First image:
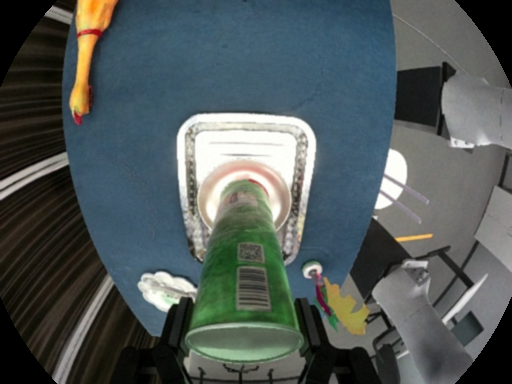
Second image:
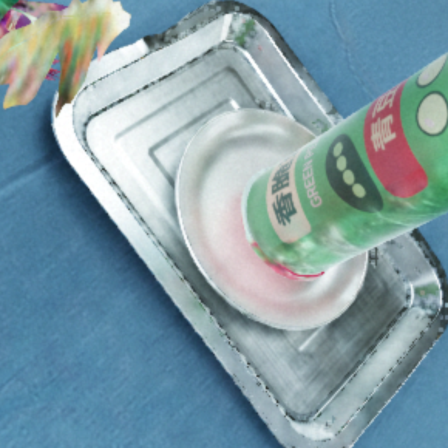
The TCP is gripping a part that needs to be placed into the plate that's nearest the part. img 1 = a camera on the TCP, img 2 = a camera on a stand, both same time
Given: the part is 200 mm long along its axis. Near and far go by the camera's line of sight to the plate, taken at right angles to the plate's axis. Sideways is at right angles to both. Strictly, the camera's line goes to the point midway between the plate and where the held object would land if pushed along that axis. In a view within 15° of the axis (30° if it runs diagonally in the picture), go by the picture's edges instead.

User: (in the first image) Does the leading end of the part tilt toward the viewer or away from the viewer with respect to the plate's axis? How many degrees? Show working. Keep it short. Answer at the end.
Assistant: If it were straight, the part would be seen about 26° from end-on
It's seen about 26° from end-on
Its rear end leans 26 - 26 = 0°
Answer: 0°

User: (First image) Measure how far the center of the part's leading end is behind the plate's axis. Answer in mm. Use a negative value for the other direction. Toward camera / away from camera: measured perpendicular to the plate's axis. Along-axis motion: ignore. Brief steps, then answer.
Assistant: The first image: leading end at (244, 201), plate at (244, 205)
The second image: leading end at (290, 223), plate at (279, 215)
Let g be the gap along the axis, d the offset away from the first image's camera, and s the offset to the right in the first image
s ≈ 0.4 mm
In the first image it looks -5.2 mm out along the axis: 0.46 g + 0.89 d = -5.2
In the second image it looks 2.8 mm out along the axis: 0.67 g - 0.1 d - 0.74 s = 2.8
Solving: g = 3.5 mm, d = -7.6 mm
Answer: -7.6
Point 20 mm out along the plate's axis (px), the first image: (244, 212)
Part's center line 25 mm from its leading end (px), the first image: (244, 210)
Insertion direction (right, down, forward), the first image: [-0.05, -0.40, 0.92]
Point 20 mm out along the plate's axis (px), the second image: (299, 203)
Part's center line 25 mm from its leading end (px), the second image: (315, 209)
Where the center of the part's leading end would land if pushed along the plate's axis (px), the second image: (286, 225)
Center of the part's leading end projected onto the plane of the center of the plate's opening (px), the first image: (244, 200)
